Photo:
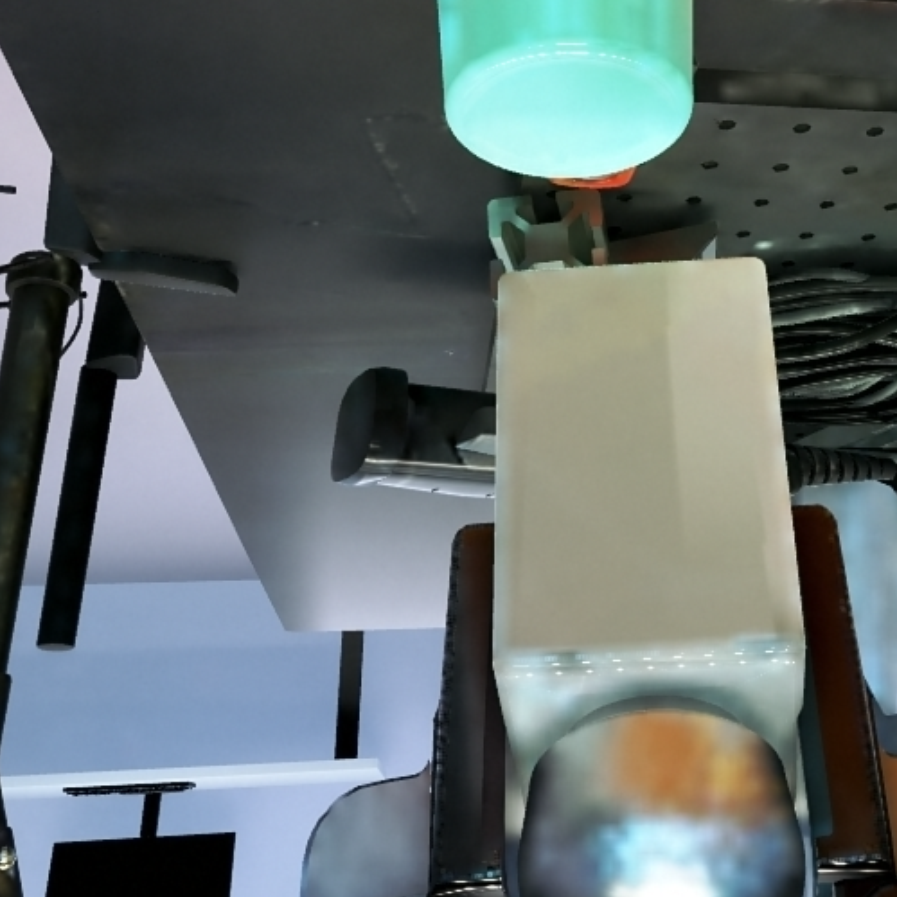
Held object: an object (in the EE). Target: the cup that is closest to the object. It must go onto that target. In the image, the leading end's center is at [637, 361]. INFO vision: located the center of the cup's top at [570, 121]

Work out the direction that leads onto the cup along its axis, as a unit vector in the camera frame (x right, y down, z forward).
[-0.05, -0.89, 0.46]
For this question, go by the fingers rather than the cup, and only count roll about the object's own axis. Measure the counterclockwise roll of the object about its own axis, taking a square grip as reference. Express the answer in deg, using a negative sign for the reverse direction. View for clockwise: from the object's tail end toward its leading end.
-0.5
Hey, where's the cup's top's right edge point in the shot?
[691, 116]
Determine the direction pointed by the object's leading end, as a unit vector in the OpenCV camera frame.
[-0.03, -0.56, 0.83]
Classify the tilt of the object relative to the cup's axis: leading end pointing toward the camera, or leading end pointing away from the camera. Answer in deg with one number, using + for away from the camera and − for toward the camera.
28.5
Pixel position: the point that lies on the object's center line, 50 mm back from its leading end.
[652, 681]
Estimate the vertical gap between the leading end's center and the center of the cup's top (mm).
40.1 mm
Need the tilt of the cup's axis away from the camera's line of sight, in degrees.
57.2 deg
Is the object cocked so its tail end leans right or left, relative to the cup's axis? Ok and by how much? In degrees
Left, 1.2 deg
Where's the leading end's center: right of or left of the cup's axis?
Right
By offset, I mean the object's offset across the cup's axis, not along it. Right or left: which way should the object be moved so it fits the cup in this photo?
left
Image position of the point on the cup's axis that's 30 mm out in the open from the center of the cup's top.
[575, 298]
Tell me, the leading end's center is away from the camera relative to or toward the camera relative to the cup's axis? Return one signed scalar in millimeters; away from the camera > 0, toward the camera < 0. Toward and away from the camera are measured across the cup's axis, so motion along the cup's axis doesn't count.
-0.3
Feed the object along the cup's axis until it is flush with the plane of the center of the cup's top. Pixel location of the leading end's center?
[623, 117]
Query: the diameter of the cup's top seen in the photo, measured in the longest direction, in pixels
244 px
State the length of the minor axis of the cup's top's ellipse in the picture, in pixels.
133 px
